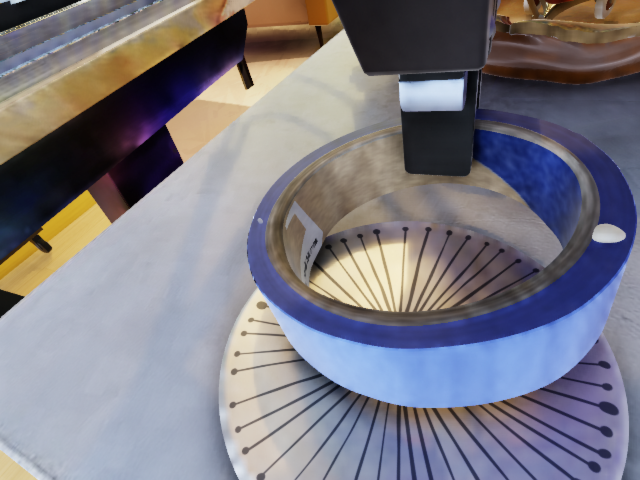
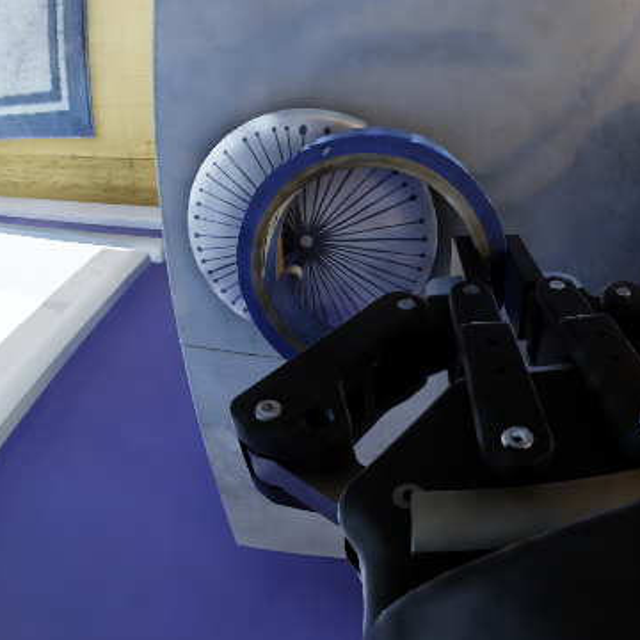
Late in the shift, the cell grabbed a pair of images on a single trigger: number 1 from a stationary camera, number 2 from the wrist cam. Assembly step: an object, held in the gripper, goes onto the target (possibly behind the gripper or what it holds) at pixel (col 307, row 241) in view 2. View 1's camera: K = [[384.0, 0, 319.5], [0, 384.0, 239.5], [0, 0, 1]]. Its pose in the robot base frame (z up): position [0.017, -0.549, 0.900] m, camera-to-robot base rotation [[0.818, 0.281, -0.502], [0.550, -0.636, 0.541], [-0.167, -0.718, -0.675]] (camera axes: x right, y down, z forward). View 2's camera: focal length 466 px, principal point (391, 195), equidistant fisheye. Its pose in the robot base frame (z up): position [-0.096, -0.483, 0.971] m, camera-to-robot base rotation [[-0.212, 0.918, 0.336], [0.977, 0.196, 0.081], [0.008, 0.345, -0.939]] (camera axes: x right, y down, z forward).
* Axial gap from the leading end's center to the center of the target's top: 7 mm
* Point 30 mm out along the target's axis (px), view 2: (293, 279)
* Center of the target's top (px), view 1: (400, 342)
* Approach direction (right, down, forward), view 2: [-0.01, -0.35, 0.94]
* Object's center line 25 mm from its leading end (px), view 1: (413, 191)
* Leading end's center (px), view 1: (422, 256)
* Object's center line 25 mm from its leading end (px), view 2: (370, 277)
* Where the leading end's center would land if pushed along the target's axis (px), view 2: (373, 243)
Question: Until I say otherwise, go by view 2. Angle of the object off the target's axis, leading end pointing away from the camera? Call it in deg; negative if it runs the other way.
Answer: 6
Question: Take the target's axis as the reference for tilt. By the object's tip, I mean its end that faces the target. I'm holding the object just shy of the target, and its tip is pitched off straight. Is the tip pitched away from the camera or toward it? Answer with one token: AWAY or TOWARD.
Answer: AWAY
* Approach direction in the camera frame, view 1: [0.17, 0.72, 0.68]
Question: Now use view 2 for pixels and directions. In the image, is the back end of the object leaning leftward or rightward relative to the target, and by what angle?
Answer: Leftward, 2°
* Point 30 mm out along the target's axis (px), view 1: (396, 269)
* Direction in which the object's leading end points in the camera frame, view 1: [0.27, 0.72, 0.64]
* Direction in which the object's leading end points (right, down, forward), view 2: [0.00, -0.24, 0.97]
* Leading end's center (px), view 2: (373, 251)
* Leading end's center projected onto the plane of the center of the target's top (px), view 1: (422, 271)
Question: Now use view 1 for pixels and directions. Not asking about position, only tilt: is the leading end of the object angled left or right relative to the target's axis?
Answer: Right
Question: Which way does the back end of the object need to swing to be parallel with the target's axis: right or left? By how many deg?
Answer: Right, 6°
